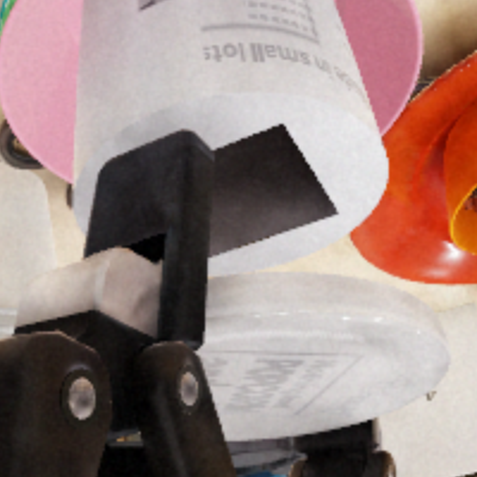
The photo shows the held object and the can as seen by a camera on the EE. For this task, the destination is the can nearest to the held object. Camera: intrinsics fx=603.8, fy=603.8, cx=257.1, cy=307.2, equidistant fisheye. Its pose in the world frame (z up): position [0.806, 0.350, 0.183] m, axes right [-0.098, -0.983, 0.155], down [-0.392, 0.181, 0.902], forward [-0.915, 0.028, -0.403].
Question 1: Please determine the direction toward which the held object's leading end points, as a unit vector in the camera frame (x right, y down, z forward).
[-0.07, -0.90, 0.43]
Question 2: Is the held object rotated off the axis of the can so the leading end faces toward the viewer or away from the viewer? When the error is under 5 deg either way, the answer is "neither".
neither
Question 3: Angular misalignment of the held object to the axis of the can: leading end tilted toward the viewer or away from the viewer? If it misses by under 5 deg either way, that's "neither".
neither
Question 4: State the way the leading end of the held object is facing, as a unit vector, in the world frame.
[-0.04, -0.08, -1.00]
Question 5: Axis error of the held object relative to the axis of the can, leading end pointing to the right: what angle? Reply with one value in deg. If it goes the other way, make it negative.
5
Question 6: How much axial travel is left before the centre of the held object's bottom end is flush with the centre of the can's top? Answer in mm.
38.5 mm
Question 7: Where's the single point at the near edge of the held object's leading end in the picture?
[241, 271]
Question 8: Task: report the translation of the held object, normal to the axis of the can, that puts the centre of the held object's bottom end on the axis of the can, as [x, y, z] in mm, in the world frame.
[1.2, -0.6, 0.0]
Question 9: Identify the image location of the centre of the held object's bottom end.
[256, 362]
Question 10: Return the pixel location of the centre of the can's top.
[233, 204]
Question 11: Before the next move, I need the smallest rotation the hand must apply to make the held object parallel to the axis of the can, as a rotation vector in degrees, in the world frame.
[5, -2, 0]
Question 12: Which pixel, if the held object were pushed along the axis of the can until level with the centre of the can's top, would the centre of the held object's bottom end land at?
[231, 207]
